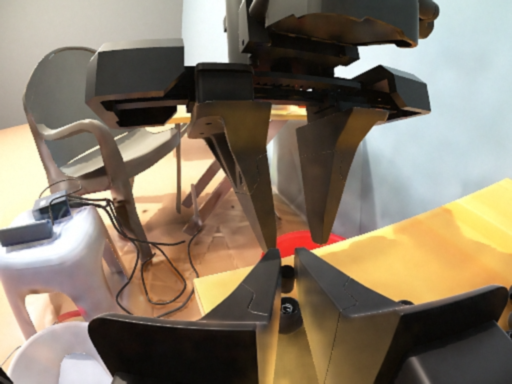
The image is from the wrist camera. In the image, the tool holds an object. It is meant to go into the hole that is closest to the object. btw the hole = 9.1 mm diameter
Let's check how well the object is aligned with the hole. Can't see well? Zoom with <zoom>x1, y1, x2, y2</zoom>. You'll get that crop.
<zoom>230, 240, 330, 340</zoom>
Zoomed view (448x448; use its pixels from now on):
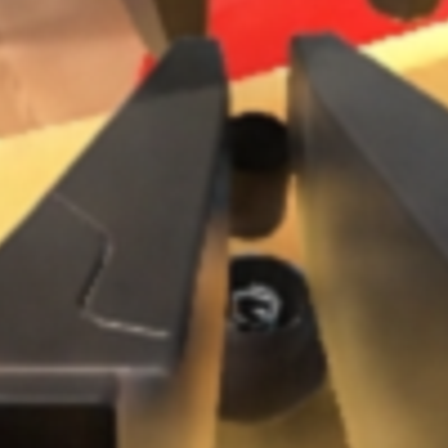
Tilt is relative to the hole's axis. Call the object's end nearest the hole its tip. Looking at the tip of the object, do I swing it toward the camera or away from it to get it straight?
Toward
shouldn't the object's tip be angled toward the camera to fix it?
yes
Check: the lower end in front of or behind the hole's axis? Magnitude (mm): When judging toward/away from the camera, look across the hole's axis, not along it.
Behind, 8.6 mm
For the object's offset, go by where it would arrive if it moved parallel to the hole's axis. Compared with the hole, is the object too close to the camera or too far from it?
Too far
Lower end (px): (248, 211)
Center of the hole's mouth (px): (257, 294)
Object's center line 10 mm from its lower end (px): (253, 156)
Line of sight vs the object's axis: 32°
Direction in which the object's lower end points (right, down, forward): [0.04, 0.79, 0.61]
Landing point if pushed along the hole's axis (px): (245, 227)
